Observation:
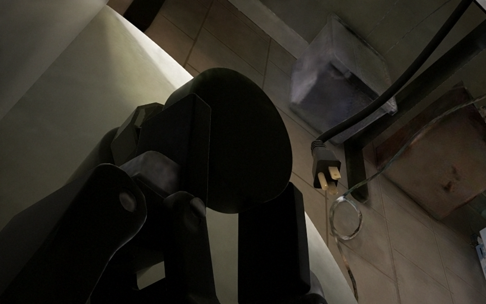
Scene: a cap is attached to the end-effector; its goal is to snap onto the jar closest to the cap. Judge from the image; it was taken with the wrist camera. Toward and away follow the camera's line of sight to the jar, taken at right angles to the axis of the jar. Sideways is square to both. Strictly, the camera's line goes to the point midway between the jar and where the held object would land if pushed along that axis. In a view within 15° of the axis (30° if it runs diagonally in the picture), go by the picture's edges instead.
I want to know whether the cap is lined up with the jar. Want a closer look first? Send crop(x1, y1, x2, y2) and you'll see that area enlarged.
crop(90, 30, 330, 270)
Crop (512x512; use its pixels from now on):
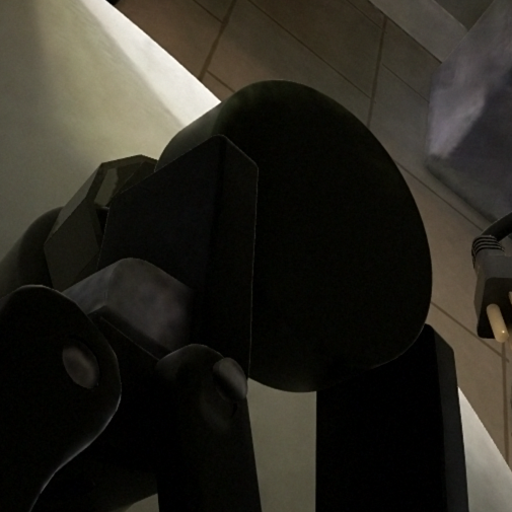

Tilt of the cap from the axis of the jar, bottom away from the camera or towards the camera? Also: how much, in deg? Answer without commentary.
away, 12.2°

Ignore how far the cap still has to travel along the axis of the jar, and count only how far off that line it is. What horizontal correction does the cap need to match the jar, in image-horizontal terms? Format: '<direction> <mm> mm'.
left 7.7 mm

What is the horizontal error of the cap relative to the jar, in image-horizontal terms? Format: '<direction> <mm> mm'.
right 7.7 mm

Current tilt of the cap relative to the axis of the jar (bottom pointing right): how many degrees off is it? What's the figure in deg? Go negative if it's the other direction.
-11.4

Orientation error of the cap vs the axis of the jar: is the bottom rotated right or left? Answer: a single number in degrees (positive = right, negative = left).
-11.4
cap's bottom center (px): (265, 253)
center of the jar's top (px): (194, 251)
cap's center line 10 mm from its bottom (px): (310, 228)
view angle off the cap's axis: 48.8°
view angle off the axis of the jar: 57.3°
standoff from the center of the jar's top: 7.7 mm
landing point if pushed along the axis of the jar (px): (234, 283)
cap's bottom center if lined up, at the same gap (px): (225, 220)
